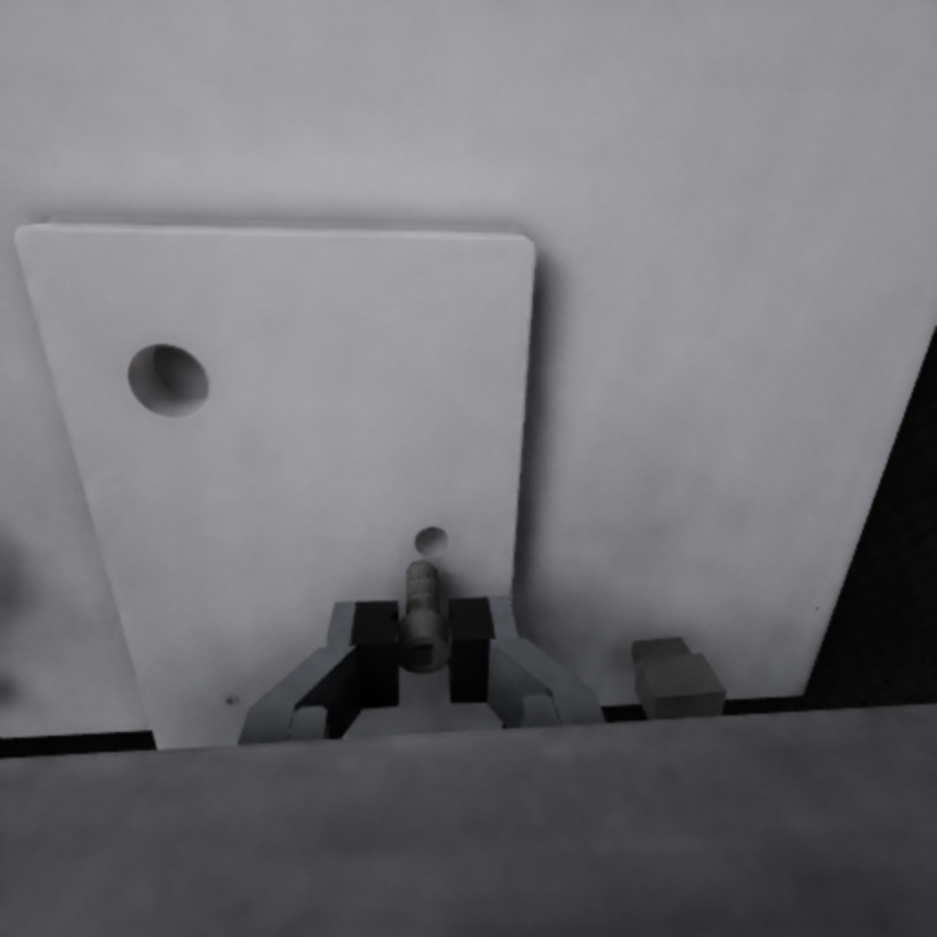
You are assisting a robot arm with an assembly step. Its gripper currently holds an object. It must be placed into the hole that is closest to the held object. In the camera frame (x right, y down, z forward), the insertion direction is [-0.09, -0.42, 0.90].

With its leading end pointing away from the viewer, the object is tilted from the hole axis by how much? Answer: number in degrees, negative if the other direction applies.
-6.0
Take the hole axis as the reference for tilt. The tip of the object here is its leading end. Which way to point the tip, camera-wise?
Away from the camera.
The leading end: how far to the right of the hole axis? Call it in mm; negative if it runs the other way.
-3
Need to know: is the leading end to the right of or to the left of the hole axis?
Left
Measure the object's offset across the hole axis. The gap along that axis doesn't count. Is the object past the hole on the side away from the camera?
Yes
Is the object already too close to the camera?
No
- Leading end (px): [422, 571]
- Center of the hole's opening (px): [432, 542]
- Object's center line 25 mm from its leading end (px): [423, 643]
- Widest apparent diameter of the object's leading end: 31 px
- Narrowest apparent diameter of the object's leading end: 24 px
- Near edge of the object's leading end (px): [421, 559]
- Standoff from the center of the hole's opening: 2 mm
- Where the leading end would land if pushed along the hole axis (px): [421, 567]
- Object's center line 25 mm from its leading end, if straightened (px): [424, 635]
